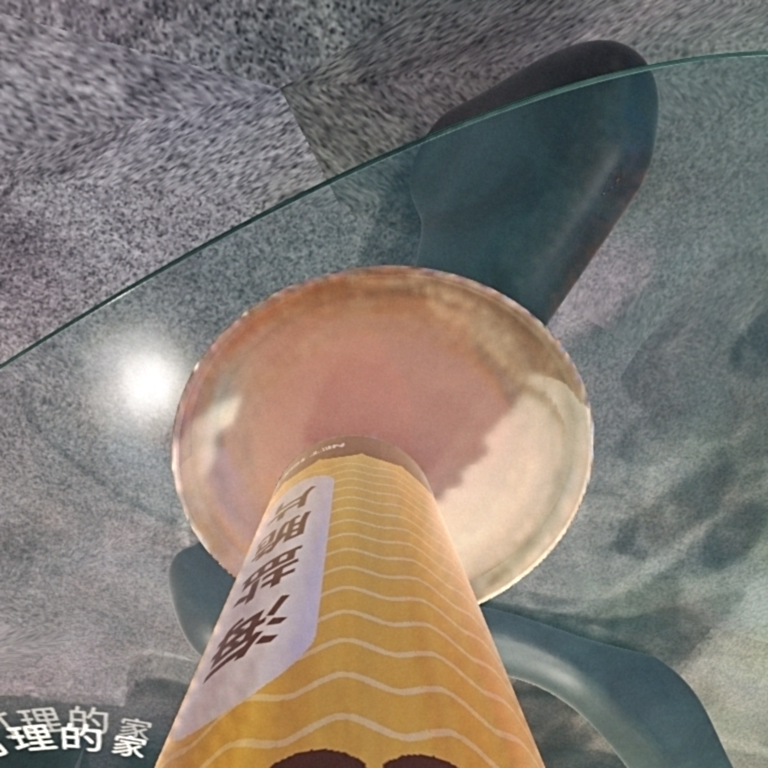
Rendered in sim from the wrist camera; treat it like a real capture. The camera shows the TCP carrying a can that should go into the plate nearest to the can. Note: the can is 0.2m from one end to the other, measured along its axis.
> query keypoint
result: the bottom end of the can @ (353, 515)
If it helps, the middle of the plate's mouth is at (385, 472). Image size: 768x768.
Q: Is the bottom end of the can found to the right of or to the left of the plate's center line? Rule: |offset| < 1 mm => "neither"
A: Left

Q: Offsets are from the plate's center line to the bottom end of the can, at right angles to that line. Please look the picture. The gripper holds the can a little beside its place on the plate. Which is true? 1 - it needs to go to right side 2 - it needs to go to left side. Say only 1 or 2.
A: 1

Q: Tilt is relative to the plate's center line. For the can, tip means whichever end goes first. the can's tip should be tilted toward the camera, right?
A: yes

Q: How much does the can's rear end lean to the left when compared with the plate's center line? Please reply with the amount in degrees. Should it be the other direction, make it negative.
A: -1

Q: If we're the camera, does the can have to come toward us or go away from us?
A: away from us

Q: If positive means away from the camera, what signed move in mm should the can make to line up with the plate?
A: +5 mm
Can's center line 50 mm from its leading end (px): (352, 566)
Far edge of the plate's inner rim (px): (389, 622)
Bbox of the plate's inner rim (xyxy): [178, 273, 587, 622]
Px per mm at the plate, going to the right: 2.1
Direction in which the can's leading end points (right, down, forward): [-0.05, -0.13, 0.99]
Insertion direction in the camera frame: [-0.04, -0.43, 0.90]
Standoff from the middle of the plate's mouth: 3.7 cm
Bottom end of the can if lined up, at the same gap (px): (389, 522)
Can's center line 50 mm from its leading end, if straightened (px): (353, 606)
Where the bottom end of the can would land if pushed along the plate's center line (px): (353, 465)
